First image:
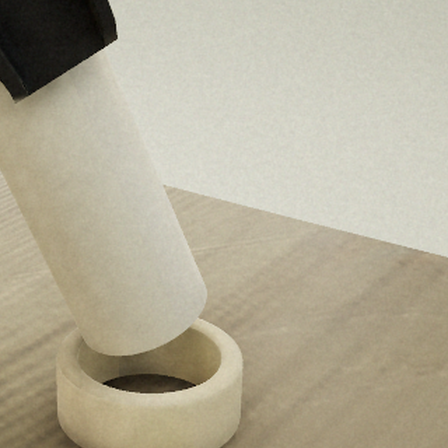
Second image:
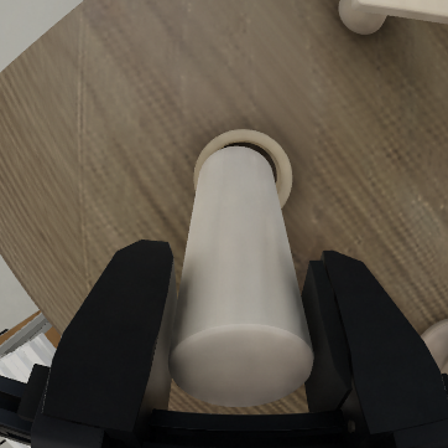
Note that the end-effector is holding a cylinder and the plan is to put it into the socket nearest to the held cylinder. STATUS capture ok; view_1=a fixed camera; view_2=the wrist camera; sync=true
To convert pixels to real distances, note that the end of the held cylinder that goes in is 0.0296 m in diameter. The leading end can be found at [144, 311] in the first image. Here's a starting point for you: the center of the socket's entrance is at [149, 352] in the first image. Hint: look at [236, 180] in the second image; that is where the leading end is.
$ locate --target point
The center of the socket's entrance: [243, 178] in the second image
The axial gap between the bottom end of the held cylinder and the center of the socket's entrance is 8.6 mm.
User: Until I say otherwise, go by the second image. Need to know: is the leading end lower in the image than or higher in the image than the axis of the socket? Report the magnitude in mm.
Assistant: 0 mm

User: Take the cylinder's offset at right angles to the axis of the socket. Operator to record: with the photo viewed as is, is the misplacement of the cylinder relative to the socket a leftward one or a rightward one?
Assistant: Leftward

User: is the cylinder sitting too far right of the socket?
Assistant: no

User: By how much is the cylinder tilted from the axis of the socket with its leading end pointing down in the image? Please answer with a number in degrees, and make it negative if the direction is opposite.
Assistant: -22
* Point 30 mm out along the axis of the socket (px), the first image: [151, 230]
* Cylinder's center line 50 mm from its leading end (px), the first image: [59, 122]
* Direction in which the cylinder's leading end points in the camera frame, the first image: [0.36, 0.81, 0.47]
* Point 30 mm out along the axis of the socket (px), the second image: [246, 183]
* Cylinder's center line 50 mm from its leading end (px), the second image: [241, 256]
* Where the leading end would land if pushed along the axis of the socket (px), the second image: [235, 179]
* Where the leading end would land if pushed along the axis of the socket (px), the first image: [143, 345]
